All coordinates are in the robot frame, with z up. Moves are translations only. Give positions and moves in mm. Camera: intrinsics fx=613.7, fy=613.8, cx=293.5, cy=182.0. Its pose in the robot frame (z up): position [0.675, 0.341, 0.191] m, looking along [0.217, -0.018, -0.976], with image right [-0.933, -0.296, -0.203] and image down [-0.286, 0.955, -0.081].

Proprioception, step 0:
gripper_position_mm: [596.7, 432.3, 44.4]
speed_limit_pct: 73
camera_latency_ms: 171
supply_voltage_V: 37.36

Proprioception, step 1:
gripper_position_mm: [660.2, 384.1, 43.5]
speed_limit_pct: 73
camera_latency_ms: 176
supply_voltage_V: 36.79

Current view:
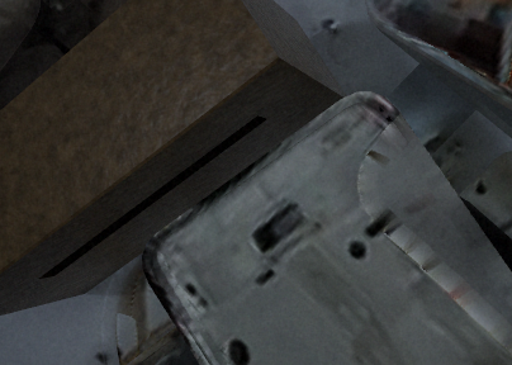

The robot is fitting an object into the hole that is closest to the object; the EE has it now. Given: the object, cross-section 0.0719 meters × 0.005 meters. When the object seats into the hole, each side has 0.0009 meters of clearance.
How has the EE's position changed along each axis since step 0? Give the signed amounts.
[63.5, -48.2, -0.9]
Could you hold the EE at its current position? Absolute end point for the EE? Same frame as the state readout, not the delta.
[660.2, 384.1, 43.5]
